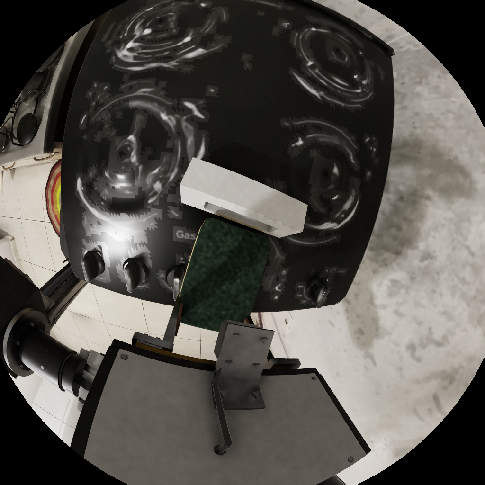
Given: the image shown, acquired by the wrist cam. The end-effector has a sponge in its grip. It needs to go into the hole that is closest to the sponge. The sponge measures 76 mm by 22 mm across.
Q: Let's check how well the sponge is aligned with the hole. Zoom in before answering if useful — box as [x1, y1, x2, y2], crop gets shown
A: [150, 150, 370, 370]
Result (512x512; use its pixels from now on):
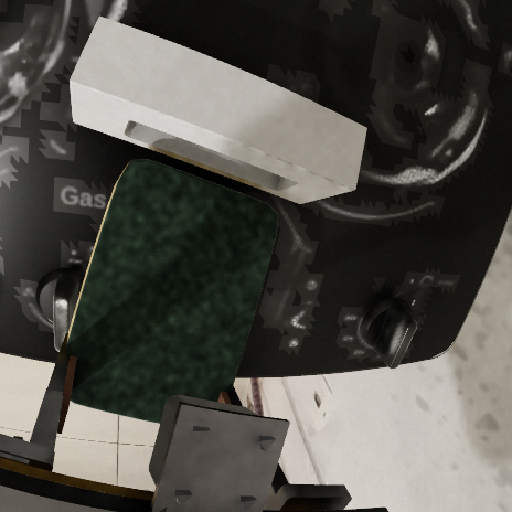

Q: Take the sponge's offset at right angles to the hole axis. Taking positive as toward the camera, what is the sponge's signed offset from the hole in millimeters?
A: -14 mm

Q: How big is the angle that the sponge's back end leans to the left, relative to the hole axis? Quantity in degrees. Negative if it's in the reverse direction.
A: 0.4

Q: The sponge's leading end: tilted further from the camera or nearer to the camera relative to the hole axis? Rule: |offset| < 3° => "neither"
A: neither

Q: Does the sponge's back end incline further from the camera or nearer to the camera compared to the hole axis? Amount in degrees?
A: further, 0.5°

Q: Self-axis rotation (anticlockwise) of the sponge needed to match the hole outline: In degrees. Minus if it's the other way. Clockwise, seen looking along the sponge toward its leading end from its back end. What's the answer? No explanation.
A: 1.4

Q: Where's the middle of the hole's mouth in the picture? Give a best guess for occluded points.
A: (210, 158)

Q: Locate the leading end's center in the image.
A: (204, 183)

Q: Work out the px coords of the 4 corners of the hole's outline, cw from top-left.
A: (128, 119), (300, 183), (277, 191), (123, 135)

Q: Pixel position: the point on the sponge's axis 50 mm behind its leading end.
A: (171, 288)

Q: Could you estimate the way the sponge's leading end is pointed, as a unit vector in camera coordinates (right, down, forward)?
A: [0.28, -0.94, 0.17]

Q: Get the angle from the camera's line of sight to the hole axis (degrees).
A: 72.7°

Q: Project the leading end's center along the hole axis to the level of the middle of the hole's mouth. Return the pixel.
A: (209, 167)

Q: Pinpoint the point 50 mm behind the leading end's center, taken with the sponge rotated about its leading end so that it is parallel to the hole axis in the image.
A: (172, 289)
